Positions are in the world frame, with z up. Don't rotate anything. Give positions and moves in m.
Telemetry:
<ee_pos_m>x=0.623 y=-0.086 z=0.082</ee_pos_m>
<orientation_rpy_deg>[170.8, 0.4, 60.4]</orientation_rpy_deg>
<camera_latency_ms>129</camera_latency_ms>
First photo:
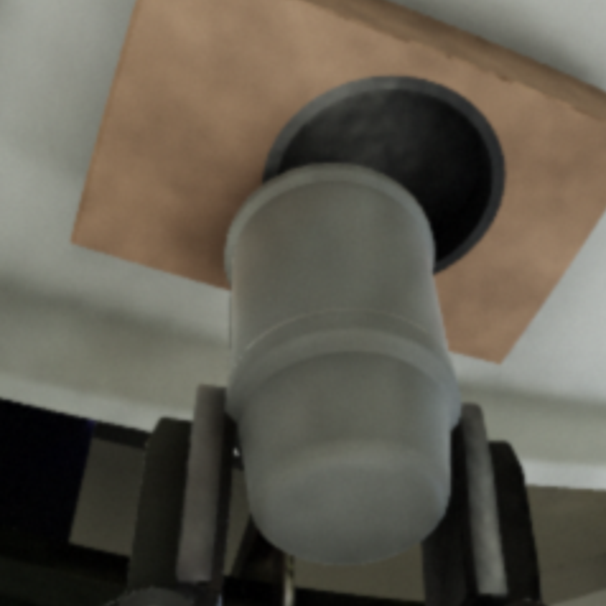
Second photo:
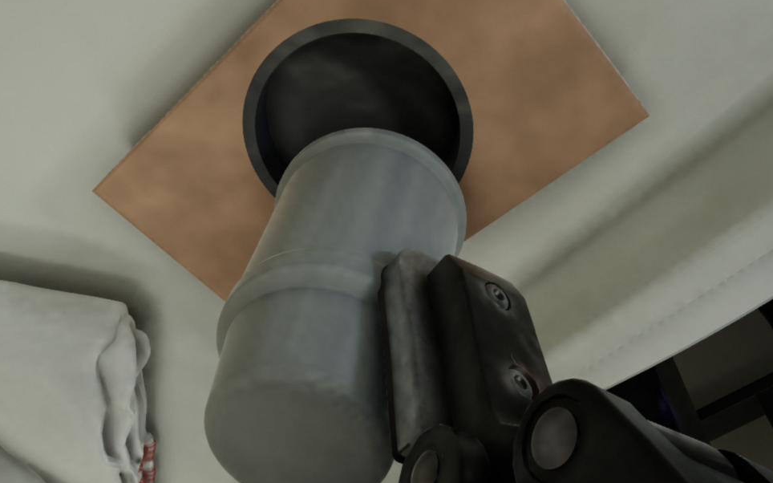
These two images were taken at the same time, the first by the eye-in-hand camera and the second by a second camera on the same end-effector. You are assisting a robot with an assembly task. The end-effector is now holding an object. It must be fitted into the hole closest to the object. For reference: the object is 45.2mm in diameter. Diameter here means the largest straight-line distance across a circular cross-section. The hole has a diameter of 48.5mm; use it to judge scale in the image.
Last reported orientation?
[170.8, 0.4, 60.4]
